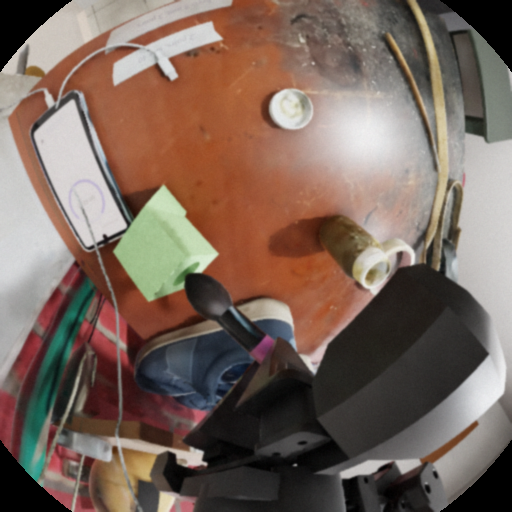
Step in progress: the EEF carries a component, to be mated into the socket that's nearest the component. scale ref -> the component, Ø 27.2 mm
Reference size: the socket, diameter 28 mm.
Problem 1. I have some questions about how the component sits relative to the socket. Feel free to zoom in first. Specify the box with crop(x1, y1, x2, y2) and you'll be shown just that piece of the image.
crop(120, 250, 280, 410)
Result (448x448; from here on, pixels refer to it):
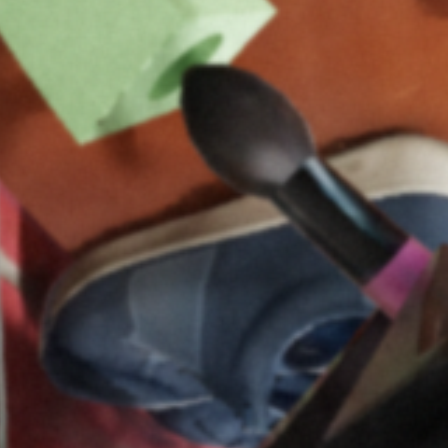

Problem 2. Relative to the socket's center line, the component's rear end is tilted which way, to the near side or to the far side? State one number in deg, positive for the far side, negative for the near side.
-8

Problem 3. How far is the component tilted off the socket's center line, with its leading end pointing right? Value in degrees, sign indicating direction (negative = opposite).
-2

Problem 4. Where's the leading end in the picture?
(189, 71)

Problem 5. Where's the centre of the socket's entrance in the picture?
(186, 67)

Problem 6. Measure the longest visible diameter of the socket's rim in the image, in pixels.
98

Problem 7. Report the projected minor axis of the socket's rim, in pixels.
24

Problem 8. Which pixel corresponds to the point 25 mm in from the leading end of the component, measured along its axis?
(254, 138)

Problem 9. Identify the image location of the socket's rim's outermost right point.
(223, 35)

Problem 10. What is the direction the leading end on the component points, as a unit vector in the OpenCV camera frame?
[-0.74, -0.64, 0.21]

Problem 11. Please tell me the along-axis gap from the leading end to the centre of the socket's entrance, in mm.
3.9

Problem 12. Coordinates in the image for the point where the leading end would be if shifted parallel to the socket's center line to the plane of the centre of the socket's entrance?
(180, 60)

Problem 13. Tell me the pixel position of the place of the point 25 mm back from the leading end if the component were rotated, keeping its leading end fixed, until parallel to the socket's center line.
(252, 142)
